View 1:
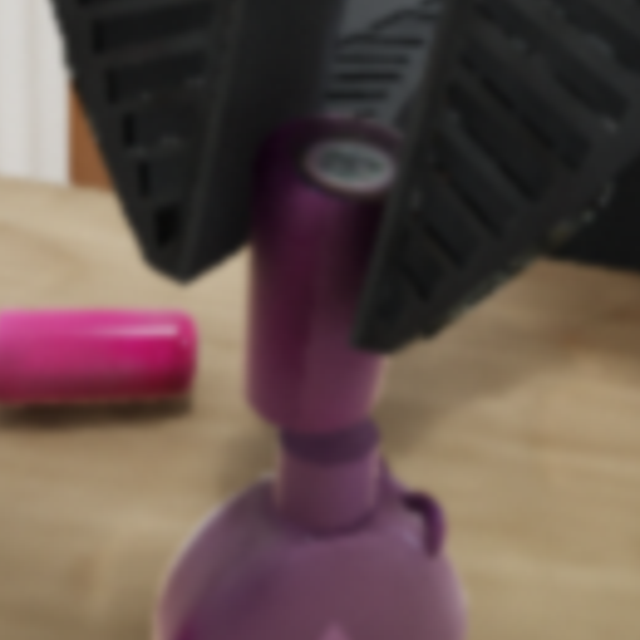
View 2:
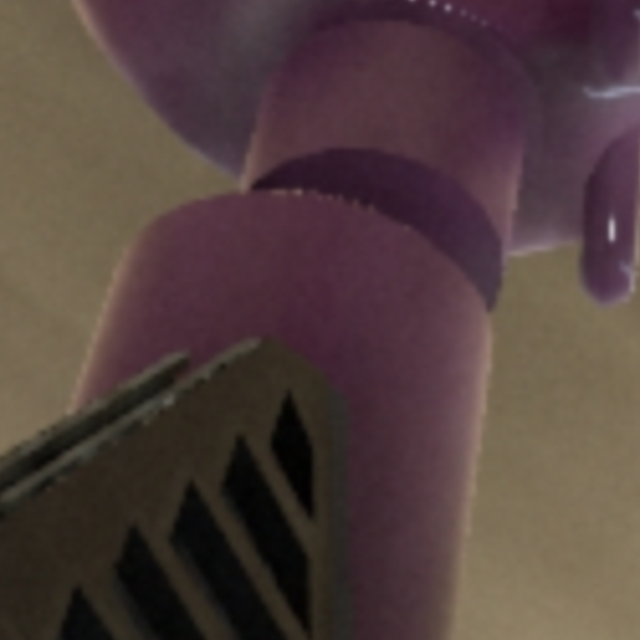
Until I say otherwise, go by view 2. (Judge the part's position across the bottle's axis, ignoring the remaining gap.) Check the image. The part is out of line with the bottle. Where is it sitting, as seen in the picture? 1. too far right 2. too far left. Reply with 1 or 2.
2
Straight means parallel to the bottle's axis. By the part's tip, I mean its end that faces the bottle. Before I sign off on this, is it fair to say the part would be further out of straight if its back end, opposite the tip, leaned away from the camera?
Yes
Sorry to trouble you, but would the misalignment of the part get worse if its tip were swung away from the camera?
No
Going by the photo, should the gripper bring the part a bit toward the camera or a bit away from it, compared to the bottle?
A bit away from the camera, 1.6 mm.
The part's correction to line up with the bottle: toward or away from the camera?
Away
